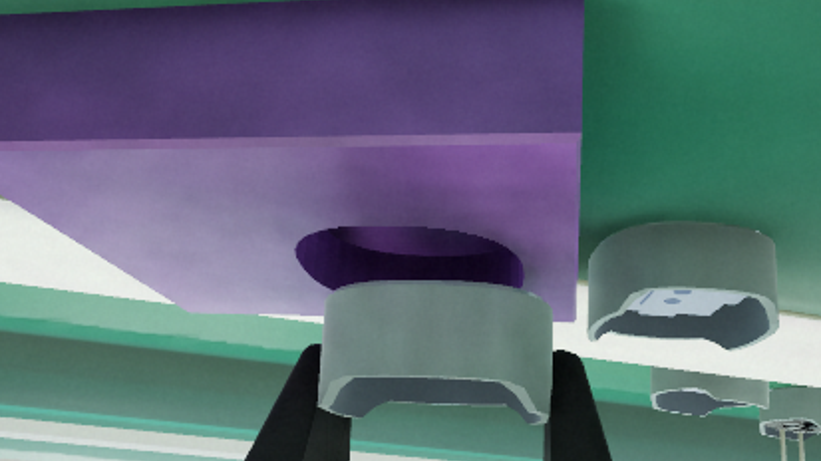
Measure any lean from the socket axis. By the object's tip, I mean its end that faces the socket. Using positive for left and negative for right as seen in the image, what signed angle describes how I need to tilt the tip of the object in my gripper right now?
-2°

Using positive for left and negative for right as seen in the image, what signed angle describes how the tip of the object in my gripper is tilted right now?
2°

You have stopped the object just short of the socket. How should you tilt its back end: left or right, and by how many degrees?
Left, 2°

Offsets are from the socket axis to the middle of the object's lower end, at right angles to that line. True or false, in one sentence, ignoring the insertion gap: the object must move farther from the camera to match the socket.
True, it must move farther from the camera.

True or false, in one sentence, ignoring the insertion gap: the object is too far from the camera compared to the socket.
False, it is not too far from the camera.

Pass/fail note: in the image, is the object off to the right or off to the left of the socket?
Off to the right

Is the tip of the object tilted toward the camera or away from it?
toward

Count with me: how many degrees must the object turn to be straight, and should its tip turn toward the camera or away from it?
4 degrees, away from the camera.

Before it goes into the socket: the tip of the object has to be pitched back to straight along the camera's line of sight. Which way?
Away from the lens
